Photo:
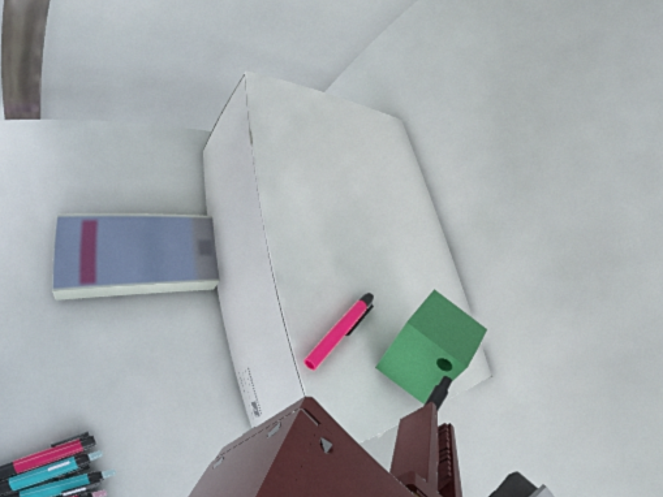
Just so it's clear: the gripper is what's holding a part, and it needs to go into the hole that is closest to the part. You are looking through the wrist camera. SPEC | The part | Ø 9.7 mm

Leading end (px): (447, 379)
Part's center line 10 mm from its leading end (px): (440, 391)
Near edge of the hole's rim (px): (447, 359)
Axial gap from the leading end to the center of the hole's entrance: 9.2 mm
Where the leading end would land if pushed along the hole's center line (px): (452, 370)
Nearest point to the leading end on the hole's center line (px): (438, 374)
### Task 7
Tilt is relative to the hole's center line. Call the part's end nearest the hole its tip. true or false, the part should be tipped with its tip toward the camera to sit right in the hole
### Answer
false
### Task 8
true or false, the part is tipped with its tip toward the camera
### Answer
true
